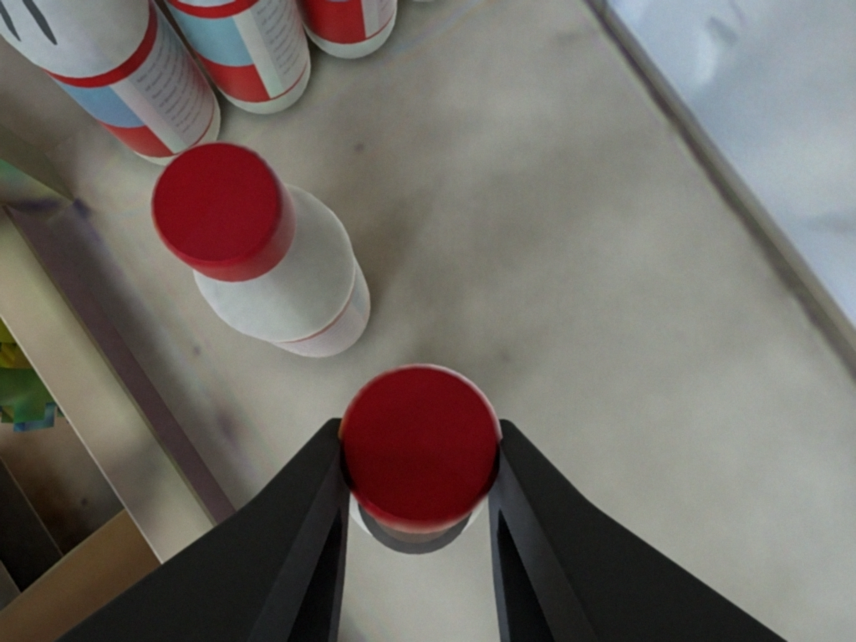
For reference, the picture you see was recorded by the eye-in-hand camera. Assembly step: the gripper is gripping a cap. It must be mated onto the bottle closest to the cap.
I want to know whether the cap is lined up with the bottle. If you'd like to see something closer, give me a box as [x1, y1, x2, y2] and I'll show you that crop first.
[250, 332, 560, 642]
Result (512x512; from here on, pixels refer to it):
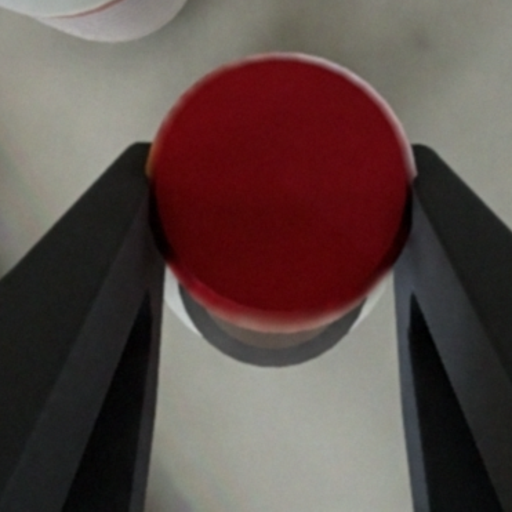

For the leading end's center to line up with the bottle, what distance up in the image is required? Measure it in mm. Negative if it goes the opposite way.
-7.6

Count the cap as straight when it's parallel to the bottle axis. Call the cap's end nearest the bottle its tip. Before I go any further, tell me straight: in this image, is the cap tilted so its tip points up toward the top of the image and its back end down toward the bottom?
No

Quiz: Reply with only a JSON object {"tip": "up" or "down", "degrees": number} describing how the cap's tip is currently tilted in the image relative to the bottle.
{"tip": "down", "degrees": 12}

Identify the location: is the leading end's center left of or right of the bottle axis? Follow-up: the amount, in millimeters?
0.5 mm right

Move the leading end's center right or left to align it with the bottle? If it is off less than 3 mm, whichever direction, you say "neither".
neither
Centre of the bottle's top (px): (274, 266)
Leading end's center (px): (280, 202)
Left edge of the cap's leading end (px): (154, 202)
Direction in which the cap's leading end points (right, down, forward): [-0.02, 0.31, 0.95]
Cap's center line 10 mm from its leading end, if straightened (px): (281, 211)
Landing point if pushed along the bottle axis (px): (279, 195)
